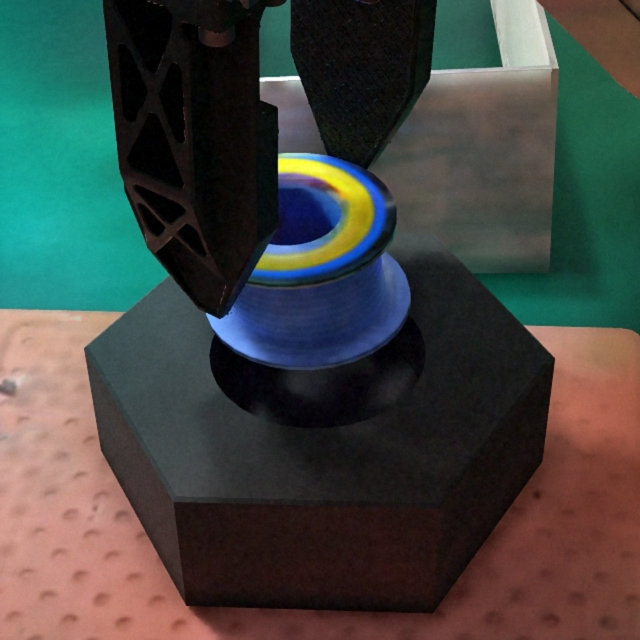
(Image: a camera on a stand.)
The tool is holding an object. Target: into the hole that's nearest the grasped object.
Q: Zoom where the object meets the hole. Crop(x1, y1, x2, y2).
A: crop(110, 110, 470, 470)
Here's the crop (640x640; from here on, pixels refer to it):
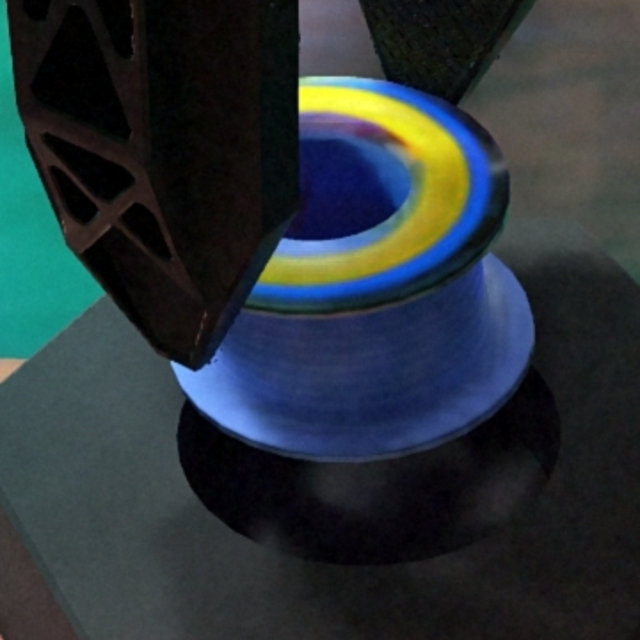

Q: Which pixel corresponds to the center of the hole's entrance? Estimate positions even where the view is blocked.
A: (368, 428)

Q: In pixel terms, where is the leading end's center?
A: (351, 338)

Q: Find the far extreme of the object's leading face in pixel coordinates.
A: (349, 227)

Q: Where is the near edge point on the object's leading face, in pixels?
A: (354, 462)

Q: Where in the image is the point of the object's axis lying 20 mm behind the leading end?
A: (344, 198)

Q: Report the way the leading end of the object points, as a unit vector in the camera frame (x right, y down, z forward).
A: [0.04, 0.77, 0.64]

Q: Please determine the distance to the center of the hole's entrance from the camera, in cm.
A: 27.9 cm

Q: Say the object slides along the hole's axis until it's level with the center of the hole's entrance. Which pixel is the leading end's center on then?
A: (352, 349)

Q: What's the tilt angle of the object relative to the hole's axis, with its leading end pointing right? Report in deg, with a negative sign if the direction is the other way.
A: 1

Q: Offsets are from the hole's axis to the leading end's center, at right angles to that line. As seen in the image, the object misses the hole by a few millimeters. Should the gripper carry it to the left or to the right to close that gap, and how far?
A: To the right, 1.7 mm

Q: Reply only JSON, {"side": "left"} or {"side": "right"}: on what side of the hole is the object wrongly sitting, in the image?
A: {"side": "left"}

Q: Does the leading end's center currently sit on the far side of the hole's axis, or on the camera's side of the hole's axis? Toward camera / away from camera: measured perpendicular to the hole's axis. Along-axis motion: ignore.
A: far side

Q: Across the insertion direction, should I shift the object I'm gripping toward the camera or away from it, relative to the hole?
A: I should shift it toward the camera.

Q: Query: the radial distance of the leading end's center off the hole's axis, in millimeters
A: 14.1 mm
